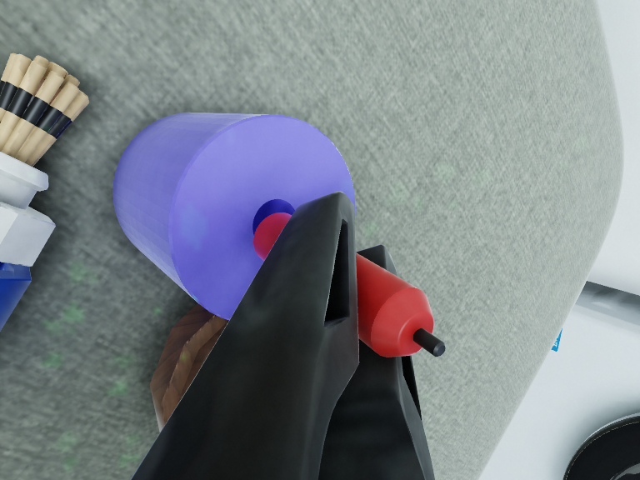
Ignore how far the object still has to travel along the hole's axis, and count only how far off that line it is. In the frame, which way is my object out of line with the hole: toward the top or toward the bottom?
bottom
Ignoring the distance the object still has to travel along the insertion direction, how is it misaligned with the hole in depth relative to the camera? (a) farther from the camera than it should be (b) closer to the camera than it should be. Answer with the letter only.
b
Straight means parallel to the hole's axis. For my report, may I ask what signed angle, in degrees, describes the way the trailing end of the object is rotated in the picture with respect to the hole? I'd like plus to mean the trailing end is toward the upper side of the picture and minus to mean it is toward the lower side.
-6°
